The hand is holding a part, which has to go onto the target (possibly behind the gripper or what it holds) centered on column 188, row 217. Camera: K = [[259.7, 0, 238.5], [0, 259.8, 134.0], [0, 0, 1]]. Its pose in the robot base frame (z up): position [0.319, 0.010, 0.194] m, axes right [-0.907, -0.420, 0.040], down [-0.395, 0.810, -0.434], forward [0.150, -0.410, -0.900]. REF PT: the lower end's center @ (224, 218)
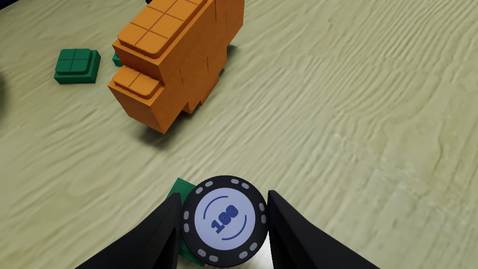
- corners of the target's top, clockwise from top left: (178, 180), (226, 203), (199, 259), (148, 232)
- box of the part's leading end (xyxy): [180, 177, 268, 267]
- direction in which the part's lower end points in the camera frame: [-0.04, 0.50, 0.86]
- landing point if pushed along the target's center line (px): (225, 220)
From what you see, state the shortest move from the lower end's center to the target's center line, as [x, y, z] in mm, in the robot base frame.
[16.2, 6.3, 0.0]
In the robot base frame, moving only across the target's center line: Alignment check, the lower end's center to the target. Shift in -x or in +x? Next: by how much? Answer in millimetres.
+x, 16 mm
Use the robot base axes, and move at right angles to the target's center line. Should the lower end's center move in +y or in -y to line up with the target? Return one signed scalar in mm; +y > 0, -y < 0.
6
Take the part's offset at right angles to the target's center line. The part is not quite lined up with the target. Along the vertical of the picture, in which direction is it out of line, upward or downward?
Downward
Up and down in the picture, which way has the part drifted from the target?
Down
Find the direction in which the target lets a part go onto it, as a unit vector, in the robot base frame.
[0.00, 0.00, -1.00]
